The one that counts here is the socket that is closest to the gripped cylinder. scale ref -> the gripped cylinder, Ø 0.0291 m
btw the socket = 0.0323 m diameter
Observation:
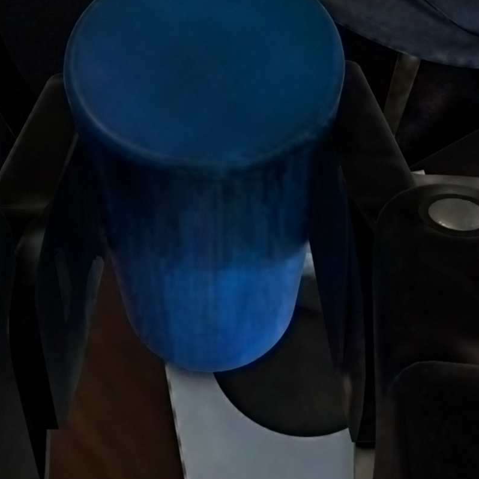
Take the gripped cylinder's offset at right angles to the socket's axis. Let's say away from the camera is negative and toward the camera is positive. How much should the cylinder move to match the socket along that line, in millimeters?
+3.6 mm

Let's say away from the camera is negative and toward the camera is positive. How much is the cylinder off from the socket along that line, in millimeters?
-3.6 mm

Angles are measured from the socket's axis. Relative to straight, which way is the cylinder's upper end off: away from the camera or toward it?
Its upper end is off away from the camera.

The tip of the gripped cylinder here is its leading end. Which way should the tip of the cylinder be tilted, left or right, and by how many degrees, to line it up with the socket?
Left, 2 degrees

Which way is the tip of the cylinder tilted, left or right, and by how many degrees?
Right, 2 degrees
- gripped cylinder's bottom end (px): (208, 291)
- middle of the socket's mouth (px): (300, 339)
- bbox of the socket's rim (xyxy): [207, 252, 396, 436]
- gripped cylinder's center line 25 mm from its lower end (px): (206, 219)
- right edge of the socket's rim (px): (396, 359)
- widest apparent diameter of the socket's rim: 194 px
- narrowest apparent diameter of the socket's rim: 181 px
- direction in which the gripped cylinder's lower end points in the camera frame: [0.06, 0.49, 0.87]
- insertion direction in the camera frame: [0.05, 0.38, 0.92]
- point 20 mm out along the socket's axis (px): (315, 307)

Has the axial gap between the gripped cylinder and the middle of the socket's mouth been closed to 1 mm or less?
no
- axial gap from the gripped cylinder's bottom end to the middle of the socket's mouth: 5.2 mm
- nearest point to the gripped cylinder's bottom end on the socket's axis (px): (303, 332)
